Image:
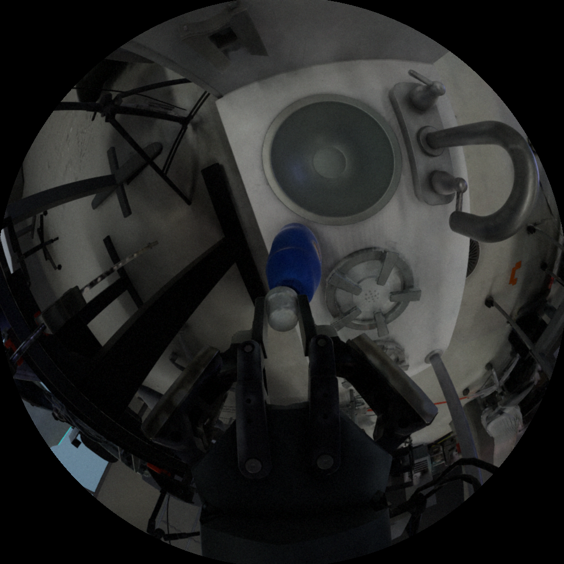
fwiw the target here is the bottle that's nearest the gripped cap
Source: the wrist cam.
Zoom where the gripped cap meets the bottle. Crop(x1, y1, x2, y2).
crop(230, 270, 330, 370)
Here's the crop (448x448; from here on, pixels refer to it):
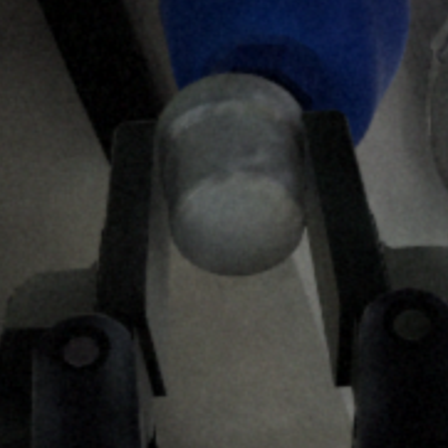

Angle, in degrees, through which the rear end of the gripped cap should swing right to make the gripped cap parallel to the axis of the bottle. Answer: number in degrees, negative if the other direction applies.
-11

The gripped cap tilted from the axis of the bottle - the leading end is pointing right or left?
Left

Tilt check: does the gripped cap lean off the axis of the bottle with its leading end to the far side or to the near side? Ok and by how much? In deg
4° to the far side

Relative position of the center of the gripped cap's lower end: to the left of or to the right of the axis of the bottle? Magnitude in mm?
3.2 mm left

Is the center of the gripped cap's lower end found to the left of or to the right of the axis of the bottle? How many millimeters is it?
3.2 mm left
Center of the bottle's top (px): (257, 114)
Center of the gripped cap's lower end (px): (231, 138)
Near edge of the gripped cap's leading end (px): (246, 72)
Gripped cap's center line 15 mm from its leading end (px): (236, 193)
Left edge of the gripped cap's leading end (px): (155, 127)
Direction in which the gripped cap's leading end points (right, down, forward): [-0.05, -0.47, 0.88]
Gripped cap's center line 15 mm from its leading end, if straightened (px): (216, 195)
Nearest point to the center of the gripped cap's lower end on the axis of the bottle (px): (250, 142)
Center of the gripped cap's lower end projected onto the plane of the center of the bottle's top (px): (238, 111)
